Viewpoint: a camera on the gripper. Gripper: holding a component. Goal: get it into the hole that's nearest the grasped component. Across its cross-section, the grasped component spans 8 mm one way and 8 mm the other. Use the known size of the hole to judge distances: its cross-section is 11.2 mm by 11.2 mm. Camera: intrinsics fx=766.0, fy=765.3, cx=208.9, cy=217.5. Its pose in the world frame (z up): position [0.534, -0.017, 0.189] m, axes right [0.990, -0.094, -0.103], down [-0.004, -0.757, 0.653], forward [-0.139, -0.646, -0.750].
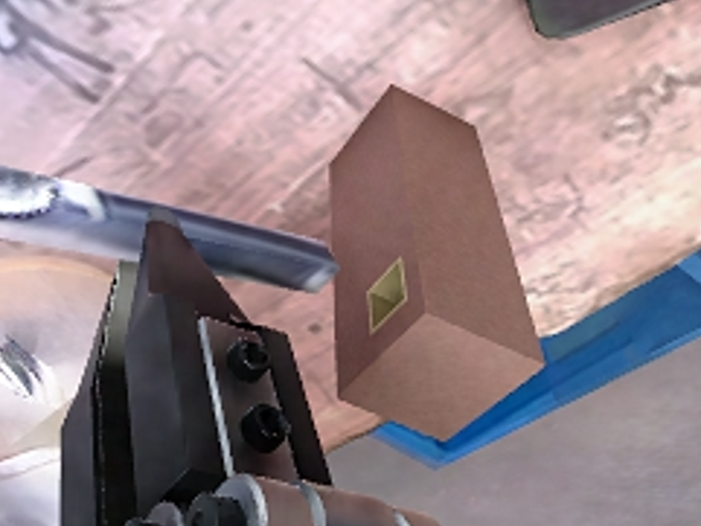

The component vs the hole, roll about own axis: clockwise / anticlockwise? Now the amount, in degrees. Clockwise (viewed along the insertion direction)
Can't tell exactly from this view: somewhere between 22° clockwise and 14° anticlockwise. A closer look or another angle would help.

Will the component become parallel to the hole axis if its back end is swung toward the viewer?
no

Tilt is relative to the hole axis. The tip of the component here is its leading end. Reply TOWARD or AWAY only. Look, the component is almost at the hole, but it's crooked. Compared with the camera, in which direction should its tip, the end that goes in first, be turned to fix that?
TOWARD

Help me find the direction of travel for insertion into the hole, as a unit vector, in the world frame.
[0.85, -0.52, 0.00]

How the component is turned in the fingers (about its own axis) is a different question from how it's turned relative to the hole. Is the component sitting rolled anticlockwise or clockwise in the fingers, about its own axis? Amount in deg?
Can't tell exactly from this view: probably between 18° clockwise and 18° anticlockwise. I'd look again from closer, or from another side.

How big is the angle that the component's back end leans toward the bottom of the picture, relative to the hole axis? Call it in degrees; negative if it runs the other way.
9

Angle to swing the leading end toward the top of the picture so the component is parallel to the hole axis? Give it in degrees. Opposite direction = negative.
-9

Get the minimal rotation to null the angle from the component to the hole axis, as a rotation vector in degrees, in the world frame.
[-12, -20, 8]

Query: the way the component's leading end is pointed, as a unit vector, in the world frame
[0.70, -0.59, -0.40]
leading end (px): (320, 267)
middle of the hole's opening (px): (386, 295)
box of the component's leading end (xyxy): [302, 241, 340, 294]
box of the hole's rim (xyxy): [369, 261, 404, 329]
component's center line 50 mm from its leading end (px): (116, 225)
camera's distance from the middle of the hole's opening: 17.0 cm
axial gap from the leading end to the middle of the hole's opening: 16.2 mm
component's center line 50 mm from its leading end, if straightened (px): (101, 171)
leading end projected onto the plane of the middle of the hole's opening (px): (385, 296)
